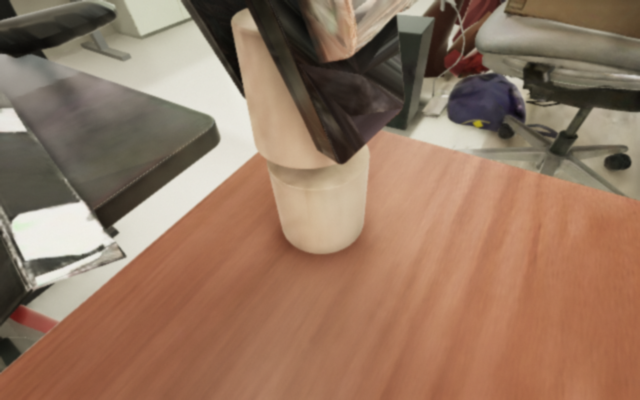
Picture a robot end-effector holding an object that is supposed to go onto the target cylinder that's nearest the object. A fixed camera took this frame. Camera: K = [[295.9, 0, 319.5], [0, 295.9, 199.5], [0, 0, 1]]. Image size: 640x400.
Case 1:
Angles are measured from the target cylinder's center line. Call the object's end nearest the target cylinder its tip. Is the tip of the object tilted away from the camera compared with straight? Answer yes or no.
no

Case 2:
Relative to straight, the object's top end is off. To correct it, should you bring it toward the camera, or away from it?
toward
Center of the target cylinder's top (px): [317, 152]
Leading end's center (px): [308, 136]

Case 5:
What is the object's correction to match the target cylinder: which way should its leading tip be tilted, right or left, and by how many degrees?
Right, 3 degrees

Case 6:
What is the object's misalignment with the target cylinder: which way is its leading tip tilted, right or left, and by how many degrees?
Left, 3 degrees
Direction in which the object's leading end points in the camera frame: [0.02, 0.71, 0.70]
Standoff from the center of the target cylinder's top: 4.3 mm

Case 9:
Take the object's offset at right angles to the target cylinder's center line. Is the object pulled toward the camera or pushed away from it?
pushed

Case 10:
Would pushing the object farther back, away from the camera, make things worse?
Yes
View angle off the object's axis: 57°
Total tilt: 4°
